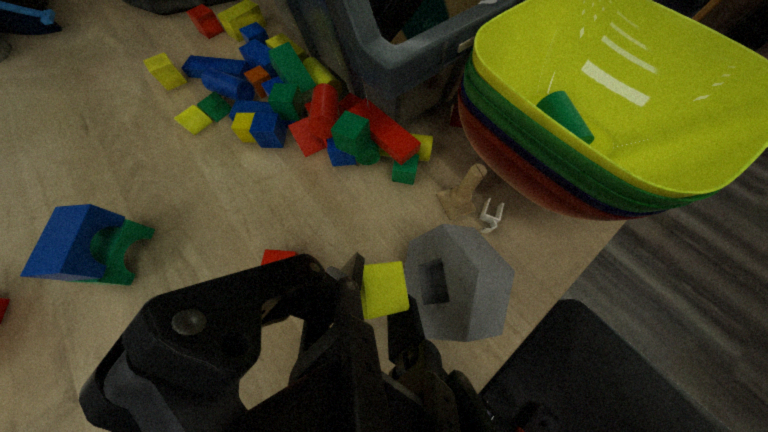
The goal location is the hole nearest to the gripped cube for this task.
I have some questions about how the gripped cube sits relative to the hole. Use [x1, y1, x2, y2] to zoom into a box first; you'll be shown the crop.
[330, 220, 490, 380]
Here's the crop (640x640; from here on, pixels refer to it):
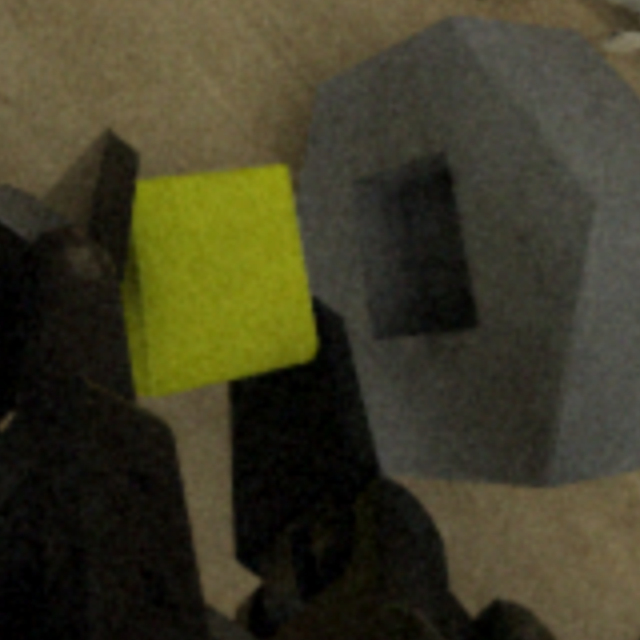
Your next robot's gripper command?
Swing the gripped cube's back end 6° toward the top of the picture, pivoting on its leading end. Turn it 4° anticlockwise, as seen from its back end. Move the gripped cube 0.20 cm toward the top of the picture. Then guide it straight in.
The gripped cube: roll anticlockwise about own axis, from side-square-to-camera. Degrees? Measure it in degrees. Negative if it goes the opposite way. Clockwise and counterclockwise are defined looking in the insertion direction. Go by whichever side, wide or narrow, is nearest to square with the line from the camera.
-1
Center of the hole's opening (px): (407,248)
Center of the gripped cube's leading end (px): (258,264)
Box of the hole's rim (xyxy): [349, 149, 479, 340]
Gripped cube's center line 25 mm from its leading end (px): (124,286)
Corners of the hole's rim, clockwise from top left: (349,183), (446,149), (479,328), (372,340)
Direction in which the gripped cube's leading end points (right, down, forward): [0.87, 0.01, 0.49]
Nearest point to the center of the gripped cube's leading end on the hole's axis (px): (257,252)
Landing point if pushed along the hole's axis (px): (409,258)
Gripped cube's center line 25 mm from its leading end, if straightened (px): (123,268)
